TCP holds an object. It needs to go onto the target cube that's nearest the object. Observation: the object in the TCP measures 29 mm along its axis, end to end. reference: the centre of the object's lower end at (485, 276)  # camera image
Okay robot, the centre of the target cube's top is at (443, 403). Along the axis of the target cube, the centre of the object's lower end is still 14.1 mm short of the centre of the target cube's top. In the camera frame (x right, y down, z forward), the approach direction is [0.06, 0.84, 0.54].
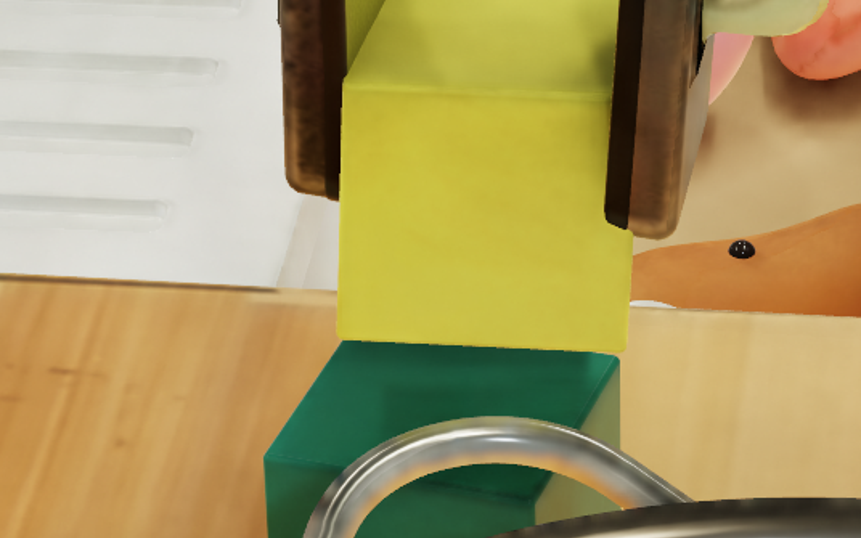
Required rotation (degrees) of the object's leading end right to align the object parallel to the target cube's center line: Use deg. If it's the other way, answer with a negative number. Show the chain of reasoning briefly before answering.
Leading end at (485, 276)
20 mm back along its center line: (493, 103)
If it were straight, that would be at (481, 105)
The difference has a component of 11.7 px right
At about 10.03 px/mm, that's 11.7 / 10.03 = 1.2 mm
Its rear end leans asin(1.2 / 20) = 3° that way, so its leading end points left
=> 3
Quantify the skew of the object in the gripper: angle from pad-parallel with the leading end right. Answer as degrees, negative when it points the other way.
-1
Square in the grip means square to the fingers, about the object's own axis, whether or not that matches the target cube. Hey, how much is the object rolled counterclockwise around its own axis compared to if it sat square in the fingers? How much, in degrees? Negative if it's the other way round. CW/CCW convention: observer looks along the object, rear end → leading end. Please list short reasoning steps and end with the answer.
Across its leading end, its midline runs from (344, 269) to (627, 282)
Square in the fingers, that would run from (347, 257) to (625, 295)
So it's rolled about 10° counterclockwise
=> 10
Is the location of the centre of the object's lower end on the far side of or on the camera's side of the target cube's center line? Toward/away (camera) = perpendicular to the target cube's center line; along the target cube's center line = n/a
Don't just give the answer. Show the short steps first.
Leading end at (485, 276), target cube at (443, 403)
Gap along the axis ≈ 14.1 mm
Pushed straight on, it lands at (488, 392)
Its miss has a component of 10.2 px away from the camera
Scale that way ≈ 5.22 px/mm
Offset = 10.2 / 5.22 = 2.0 mm
=> Far side
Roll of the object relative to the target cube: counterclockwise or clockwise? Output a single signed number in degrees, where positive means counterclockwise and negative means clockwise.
17
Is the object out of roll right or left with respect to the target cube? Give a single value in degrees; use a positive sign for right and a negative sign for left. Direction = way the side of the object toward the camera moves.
17
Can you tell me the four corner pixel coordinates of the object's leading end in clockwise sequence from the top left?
(351, 200), (629, 212), (626, 356), (335, 342)
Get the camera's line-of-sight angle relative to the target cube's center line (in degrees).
57°
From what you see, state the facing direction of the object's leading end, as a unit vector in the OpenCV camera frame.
[0.00, 0.85, 0.53]
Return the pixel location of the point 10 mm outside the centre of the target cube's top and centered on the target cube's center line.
(440, 321)
